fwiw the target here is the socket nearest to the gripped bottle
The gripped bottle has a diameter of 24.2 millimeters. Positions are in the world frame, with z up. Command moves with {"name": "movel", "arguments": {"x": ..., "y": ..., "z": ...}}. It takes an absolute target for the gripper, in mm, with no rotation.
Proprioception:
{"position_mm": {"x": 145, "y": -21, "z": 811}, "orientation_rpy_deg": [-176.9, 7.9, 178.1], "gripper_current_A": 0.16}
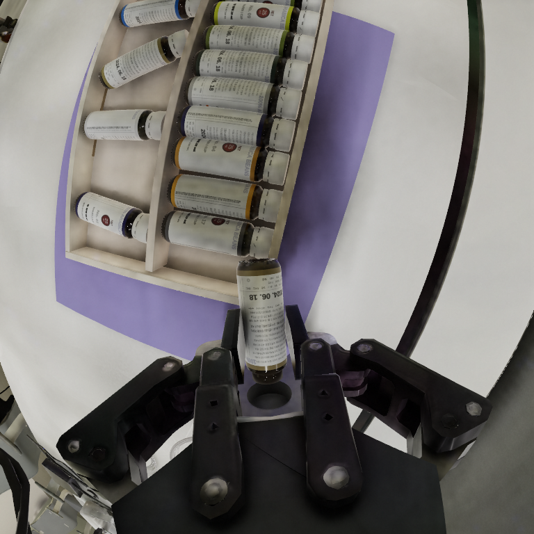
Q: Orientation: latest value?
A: [-176.9, 7.9, 178.1]

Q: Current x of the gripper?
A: 145

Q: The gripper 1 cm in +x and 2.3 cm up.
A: {"name": "movel", "arguments": {"x": 155, "y": -21, "z": 834}}
